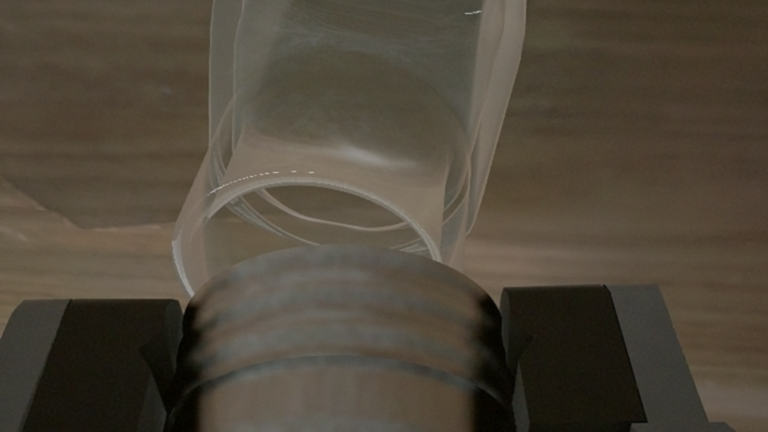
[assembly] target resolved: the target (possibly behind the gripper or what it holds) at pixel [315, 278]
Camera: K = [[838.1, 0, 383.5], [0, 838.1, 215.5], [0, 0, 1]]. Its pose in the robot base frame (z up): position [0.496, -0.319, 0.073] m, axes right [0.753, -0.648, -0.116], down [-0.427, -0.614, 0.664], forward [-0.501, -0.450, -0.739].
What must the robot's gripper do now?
Swing the held item's back end 8° left and 7° toward the camera, pivoting on its leading end. Shift the held item 0.43 cm left and 0.42 cm toward the camera. Then guide it straight on.
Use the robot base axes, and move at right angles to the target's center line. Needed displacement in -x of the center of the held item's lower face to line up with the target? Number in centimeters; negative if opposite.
-0.06
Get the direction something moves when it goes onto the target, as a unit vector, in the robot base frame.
[0.00, 0.00, -1.00]
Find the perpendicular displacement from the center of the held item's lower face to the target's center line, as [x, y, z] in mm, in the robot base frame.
[0.6, 6.0, 0.0]
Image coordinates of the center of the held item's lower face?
[344, 340]
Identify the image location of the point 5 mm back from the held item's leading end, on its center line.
[342, 384]
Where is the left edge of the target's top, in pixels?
[168, 246]
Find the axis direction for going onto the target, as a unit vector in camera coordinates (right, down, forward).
[0.12, -0.66, 0.74]
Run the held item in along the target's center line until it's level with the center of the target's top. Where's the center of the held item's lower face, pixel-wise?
[349, 312]
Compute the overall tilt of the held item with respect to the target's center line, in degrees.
11
